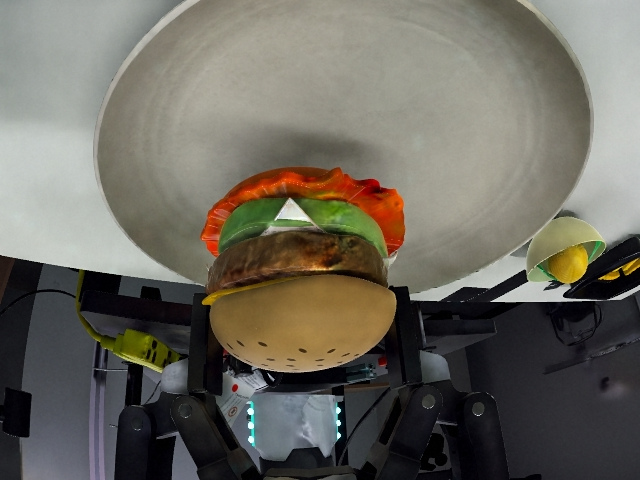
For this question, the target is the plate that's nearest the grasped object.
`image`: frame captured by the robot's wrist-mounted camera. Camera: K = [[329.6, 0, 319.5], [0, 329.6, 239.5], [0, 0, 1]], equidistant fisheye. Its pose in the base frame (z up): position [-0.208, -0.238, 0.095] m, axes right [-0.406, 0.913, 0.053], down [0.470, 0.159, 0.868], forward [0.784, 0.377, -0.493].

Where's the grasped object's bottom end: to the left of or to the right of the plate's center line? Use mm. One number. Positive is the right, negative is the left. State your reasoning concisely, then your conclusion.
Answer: Leading end at (300, 217), plate at (355, 225)
Gap along the axis ≈ 7.2 mm
Pushed straight in, it lands at (300, 204)
Its miss has a component of 52.8 px to the left
Scale that way ≈ 2.13 px/mm
Offset = 52.8 / 2.13 = 24.8 mm
So: -24.8

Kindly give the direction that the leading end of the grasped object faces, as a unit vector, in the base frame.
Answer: [0.02, 0.00, -1.00]

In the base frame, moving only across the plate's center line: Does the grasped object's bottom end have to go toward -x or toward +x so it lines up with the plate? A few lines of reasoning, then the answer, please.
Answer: Move to the right ≈ 24.8 mm, along [-0.47, 0.88, 0.00]
Move away from the viewer ≈ 21.5 mm, along [0.88, 0.47, 0.00]
x: 24.8 × -0.47 + 21.5 × 0.88 = 7.3 mm
So: +x

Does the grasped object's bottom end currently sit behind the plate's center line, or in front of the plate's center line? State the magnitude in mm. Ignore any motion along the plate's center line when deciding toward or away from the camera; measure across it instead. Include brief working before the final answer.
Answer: Leading end at (300, 217), plate at (355, 225)
Gap along the axis ≈ 7.2 mm
Pushed straight in, it lands at (300, 204)
Its miss has a component of 25.4 px toward the viewer
Scale that way ≈ 1.18 px/mm
Offset = 25.4 / 1.18 = 21.5 mm
So: 21.5 mm in front

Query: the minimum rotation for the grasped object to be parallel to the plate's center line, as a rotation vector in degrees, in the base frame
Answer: [0, 1, 0]

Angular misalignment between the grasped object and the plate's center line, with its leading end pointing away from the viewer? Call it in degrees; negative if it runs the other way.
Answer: 1

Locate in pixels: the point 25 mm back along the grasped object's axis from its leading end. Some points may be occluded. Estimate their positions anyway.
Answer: (302, 270)

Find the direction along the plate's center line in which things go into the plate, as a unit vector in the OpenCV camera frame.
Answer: [-0.05, -0.87, 0.49]

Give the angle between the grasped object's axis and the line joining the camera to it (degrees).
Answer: 55

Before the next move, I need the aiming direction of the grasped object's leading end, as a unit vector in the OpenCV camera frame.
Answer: [-0.05, -0.86, 0.51]

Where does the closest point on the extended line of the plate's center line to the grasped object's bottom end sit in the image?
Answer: (356, 237)
